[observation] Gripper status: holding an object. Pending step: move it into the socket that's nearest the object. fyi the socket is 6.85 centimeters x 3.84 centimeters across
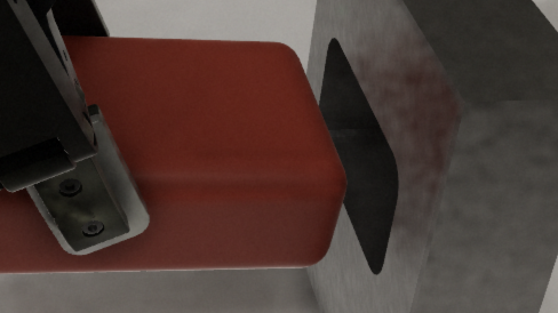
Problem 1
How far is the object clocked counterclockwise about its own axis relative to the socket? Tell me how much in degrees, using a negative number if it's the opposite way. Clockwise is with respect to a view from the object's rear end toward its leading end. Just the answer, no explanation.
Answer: -2.6
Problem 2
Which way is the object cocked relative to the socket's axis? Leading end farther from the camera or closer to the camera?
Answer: Farther
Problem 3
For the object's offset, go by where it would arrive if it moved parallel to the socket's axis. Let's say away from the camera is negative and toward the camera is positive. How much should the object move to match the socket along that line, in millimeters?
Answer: +4 mm
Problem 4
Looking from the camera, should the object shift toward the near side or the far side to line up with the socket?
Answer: Near side
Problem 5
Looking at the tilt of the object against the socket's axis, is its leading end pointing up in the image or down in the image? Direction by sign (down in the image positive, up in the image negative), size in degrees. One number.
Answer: 2.8
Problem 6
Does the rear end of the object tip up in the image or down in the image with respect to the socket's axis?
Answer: Up
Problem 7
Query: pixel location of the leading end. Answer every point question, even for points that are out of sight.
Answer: (314, 149)
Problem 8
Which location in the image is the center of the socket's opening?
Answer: (353, 150)
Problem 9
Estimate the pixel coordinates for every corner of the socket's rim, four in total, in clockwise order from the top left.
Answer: (331, 26), (403, 173), (378, 289), (314, 132)
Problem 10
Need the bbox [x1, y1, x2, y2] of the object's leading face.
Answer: [281, 48, 354, 261]
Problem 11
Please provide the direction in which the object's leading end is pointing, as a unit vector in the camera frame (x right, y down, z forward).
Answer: [0.97, 0.02, 0.24]
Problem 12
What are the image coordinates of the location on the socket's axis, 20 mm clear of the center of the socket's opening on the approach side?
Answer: (282, 153)
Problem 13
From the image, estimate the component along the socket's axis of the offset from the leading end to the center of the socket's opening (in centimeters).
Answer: 1.0 cm
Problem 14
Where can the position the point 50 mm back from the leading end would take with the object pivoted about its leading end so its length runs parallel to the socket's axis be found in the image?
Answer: (134, 158)
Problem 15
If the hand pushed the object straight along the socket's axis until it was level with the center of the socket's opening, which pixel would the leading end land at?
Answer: (349, 148)
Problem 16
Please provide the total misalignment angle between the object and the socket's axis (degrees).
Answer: 4.2°
